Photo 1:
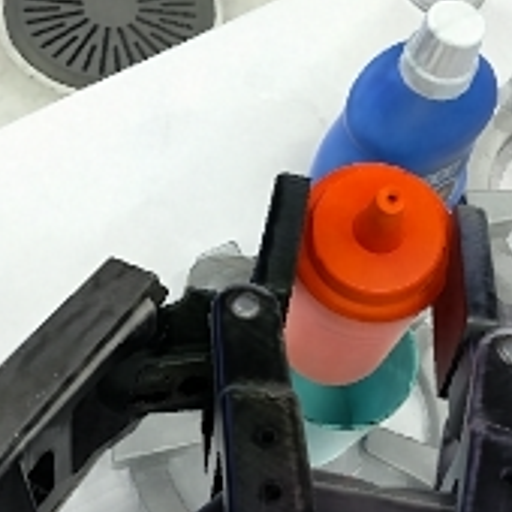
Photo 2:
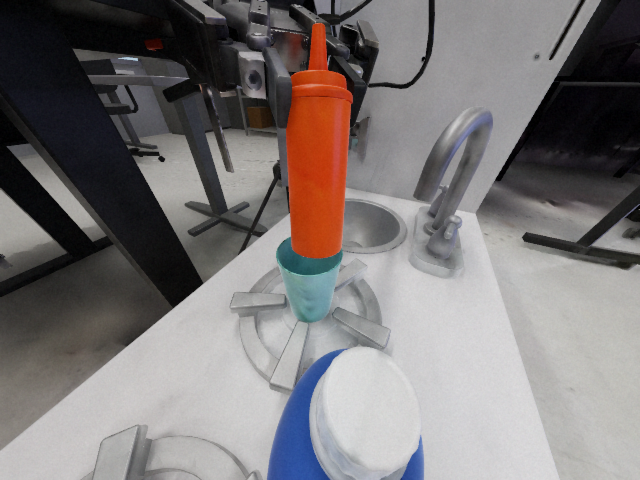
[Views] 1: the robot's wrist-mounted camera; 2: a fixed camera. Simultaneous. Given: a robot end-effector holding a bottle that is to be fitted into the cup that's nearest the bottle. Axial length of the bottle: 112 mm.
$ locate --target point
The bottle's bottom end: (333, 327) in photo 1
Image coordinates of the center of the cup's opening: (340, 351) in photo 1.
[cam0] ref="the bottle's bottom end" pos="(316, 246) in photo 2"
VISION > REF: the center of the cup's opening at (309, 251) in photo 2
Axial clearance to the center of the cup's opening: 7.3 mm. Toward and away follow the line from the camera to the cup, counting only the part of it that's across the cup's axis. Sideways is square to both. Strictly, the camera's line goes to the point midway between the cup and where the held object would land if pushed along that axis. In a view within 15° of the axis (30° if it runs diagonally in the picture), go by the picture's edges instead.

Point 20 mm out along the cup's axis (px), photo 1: (353, 326)
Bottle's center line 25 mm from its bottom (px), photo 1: (342, 307)
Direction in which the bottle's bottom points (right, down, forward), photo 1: [-0.05, 0.30, 0.95]
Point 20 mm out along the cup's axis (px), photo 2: (309, 228)
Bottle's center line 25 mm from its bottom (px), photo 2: (317, 211)
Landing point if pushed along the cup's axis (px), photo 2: (316, 253)
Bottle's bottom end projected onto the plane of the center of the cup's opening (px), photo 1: (328, 336)
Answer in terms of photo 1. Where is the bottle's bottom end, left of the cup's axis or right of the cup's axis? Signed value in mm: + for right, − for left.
-5
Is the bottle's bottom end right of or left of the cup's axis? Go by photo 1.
Left
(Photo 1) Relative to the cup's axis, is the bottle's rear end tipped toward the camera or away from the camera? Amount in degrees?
12 degrees toward
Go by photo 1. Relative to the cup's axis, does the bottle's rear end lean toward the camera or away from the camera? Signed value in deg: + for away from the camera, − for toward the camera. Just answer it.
-12
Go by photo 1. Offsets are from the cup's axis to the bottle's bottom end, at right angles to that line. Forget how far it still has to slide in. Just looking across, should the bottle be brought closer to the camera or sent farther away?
closer
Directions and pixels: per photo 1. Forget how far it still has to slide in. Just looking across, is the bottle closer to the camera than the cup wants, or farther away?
farther away
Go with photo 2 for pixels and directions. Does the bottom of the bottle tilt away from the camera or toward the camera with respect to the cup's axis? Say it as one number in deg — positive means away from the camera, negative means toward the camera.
-12
